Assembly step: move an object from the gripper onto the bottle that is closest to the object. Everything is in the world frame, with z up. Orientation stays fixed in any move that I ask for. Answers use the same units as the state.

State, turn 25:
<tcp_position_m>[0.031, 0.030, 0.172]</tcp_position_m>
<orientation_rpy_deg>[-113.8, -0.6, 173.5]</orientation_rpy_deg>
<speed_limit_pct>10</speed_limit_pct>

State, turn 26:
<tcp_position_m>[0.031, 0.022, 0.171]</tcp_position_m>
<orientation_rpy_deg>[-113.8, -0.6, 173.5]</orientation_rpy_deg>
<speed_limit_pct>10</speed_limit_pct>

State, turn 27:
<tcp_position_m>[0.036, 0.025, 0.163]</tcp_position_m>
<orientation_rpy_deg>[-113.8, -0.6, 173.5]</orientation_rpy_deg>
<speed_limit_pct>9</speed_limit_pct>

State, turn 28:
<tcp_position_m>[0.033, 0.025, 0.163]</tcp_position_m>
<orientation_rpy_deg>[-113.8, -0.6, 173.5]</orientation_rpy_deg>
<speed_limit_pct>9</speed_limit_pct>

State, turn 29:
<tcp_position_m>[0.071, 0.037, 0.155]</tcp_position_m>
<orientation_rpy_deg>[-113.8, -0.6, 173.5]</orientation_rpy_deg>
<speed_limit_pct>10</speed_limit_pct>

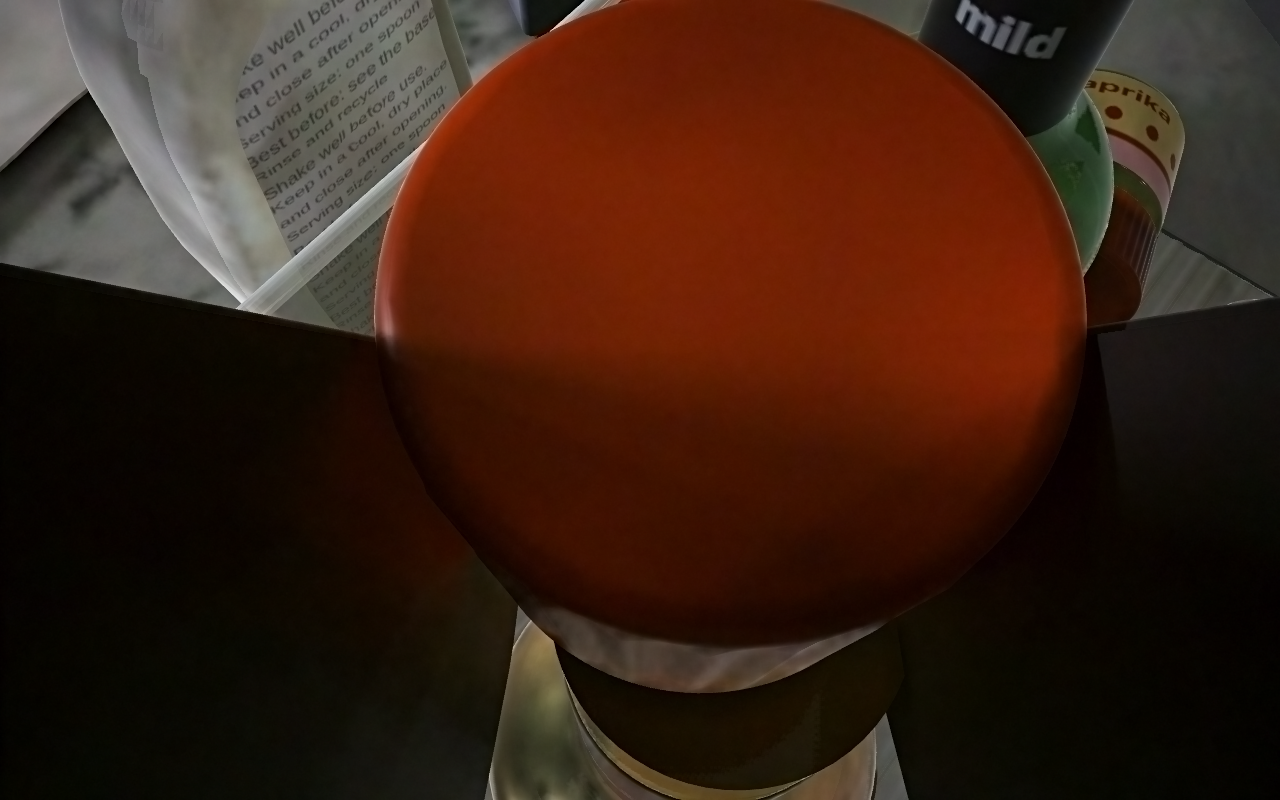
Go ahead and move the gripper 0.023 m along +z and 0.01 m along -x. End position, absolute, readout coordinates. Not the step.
[0.061, 0.037, 0.178]

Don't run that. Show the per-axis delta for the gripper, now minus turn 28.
[0.038, 0.012, -0.008]

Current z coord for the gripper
0.155 m
